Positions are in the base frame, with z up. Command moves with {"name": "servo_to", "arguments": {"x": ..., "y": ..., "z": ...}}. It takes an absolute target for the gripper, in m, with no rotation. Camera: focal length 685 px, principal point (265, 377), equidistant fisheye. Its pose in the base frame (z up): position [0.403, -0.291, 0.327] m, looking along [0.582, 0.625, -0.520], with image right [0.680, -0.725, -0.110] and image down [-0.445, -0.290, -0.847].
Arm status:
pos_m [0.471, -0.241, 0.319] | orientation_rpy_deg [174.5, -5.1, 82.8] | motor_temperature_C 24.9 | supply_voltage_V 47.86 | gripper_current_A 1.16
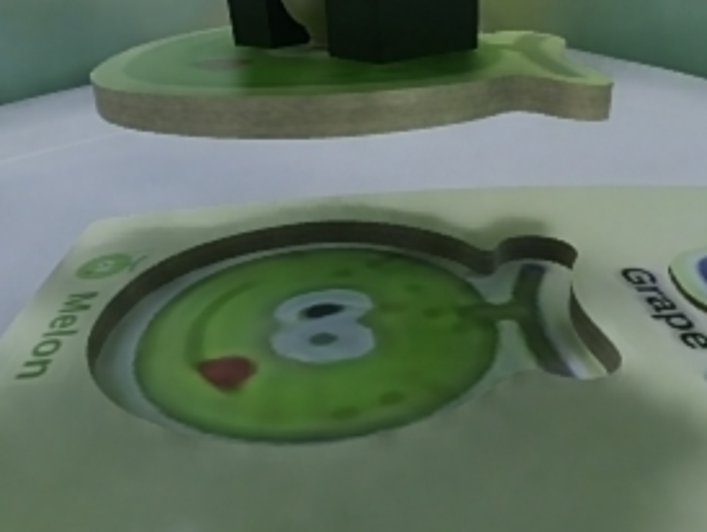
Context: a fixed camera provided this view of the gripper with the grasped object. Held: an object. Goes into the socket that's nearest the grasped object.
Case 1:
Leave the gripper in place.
{"name": "servo_to", "arguments": {"x": 0.471, "y": -0.241, "z": 0.319}}

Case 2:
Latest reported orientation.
[174.5, -5.1, 82.8]
